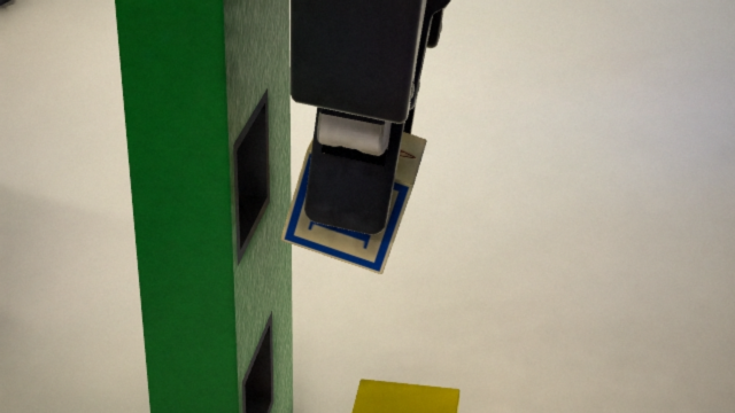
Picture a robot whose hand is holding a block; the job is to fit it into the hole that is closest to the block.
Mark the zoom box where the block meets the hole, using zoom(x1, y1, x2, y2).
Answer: zoom(190, 0, 500, 310)
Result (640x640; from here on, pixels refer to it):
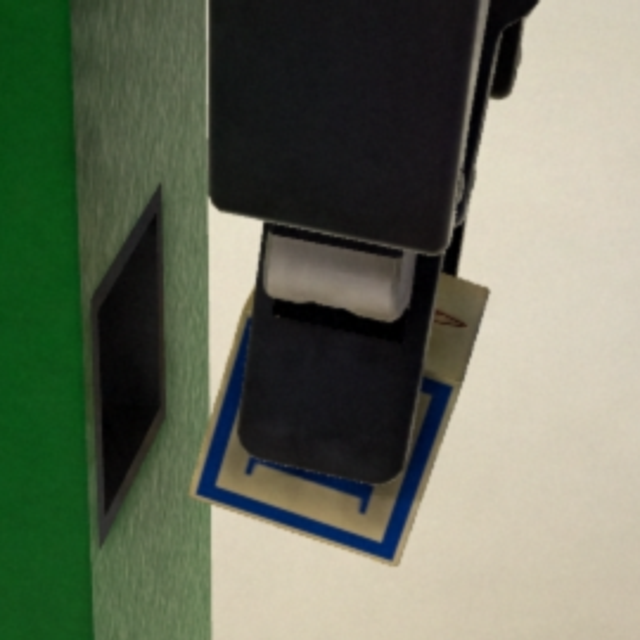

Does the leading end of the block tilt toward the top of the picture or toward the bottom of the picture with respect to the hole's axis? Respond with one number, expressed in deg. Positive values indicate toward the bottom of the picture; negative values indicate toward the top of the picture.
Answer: -13

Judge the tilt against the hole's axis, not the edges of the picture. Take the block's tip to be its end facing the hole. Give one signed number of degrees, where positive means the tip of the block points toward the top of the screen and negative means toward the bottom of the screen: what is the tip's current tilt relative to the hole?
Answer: 13

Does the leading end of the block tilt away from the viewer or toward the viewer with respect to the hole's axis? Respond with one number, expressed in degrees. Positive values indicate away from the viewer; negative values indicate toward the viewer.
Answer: -6

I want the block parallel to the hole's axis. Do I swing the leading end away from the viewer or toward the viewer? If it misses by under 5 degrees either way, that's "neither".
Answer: away

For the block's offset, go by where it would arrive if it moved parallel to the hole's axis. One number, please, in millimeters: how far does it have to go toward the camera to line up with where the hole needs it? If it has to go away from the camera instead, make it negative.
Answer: +5.2 mm

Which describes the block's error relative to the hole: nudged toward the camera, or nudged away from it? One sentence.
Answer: It's nudged away from the camera.

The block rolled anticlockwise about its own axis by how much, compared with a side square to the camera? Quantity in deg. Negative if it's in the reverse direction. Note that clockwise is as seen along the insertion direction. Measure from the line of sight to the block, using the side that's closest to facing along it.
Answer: 28
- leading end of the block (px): (238, 355)
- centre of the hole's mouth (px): (131, 362)
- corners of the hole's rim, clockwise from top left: (156, 211), (160, 406), (104, 518), (97, 311)
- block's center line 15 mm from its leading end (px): (343, 391)
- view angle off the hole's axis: 77 degrees
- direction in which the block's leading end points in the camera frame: [-0.95, -0.32, 0.01]
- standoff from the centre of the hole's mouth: 13.4 mm
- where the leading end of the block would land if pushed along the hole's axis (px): (141, 345)
